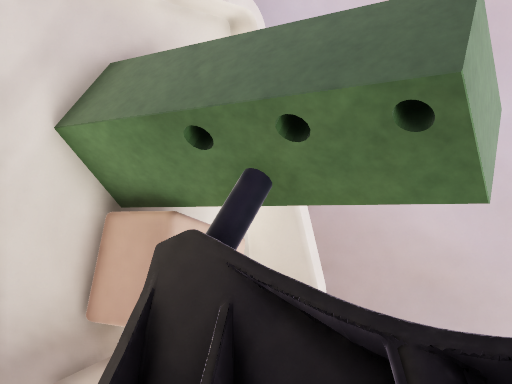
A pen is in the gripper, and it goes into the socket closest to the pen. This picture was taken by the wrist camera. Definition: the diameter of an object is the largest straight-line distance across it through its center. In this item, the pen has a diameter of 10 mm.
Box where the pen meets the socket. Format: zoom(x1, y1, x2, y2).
zoom(190, 110, 370, 290)
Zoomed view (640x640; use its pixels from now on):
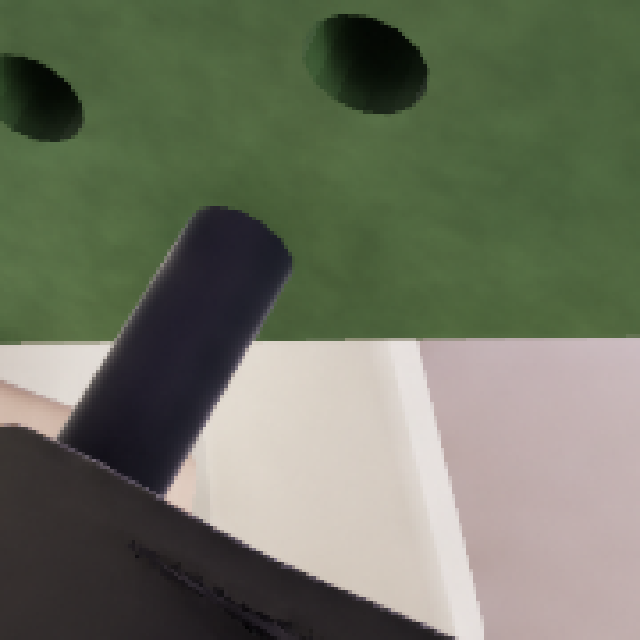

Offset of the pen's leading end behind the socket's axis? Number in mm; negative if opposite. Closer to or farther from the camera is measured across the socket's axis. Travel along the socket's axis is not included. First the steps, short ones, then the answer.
Leading end at [240, 245], socket at [364, 65]
Gap along the axis ≈ 17.1 mm
Pushed straight in, it lands at [306, 111]
Its miss has a component of 67.1 px away from the viewer
Scale that way ≈ 7.63 px/mm
Offset = 67.1 / 7.63 = 8.8 mm
Answer: 8.8

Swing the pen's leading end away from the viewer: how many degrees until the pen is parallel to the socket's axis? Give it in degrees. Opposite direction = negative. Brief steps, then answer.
If it were straight, the pen would be seen about 53° from end-on
It's seen about 58° from end-on
Its back end leans 58 - 53 = 5° away from the viewer, so its leading end points toward the viewer
Answer: 5

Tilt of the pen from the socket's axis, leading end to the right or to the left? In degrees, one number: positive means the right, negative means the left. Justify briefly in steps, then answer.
Leading end at [240, 245]
20 mm back along its center line: [133, 428]
If it were straight, that would be at [152, 425]
The difference has a component of 16.4 px to the left
At about 12.48 px/mm, that's 16.4 / 12.48 = 1.3 mm
Its back end leans asin(1.3 / 20) = 4° that way, so its leading end points to the right
Answer: 4
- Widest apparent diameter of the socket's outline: 131 px
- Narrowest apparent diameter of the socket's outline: 91 px
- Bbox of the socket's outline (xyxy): [303, 14, 428, 114]
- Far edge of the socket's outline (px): [344, 105]
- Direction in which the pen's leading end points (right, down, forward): [0.43, -0.75, 0.50]
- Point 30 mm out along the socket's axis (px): [244, 319]
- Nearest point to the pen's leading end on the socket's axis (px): [299, 202]
